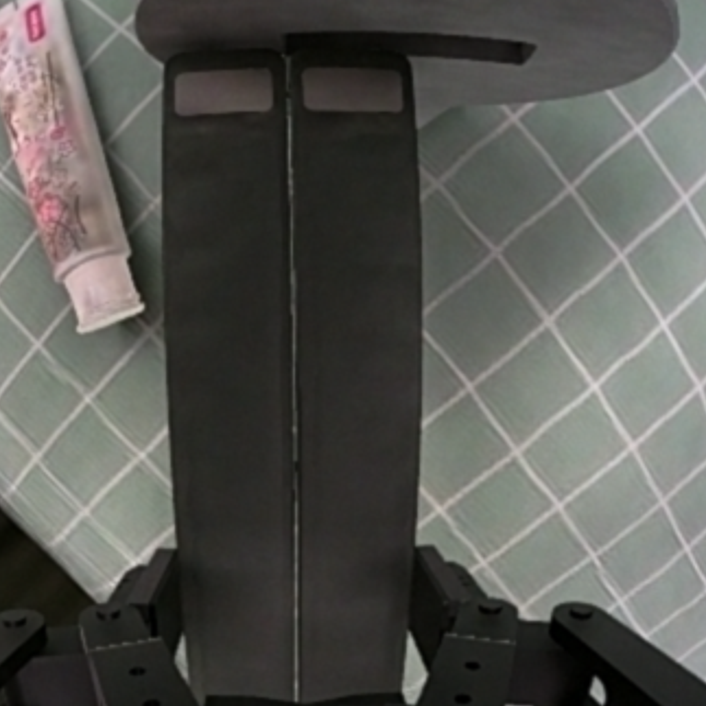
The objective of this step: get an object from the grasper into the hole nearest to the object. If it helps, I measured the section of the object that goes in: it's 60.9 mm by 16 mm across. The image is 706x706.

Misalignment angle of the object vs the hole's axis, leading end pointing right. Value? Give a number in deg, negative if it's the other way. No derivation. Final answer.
-1
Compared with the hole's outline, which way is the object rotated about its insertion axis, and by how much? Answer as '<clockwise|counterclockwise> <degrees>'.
clockwise 8
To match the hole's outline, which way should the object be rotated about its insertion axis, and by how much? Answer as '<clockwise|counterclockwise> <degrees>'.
counterclockwise 8
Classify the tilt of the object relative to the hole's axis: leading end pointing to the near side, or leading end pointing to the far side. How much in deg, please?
7° to the far side
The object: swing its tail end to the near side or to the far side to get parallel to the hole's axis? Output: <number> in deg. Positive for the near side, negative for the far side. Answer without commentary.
-7
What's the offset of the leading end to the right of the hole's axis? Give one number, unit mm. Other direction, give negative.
-30
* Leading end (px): (287, 58)
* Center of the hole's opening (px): (408, 44)
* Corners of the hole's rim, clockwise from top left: (274, 33), (542, 44), (522, 65), (284, 56)
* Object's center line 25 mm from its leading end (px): (289, 148)
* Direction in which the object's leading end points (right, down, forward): [-0.02, -0.98, -0.19]
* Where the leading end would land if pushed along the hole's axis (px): (287, 49)
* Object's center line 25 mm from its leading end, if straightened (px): (288, 151)
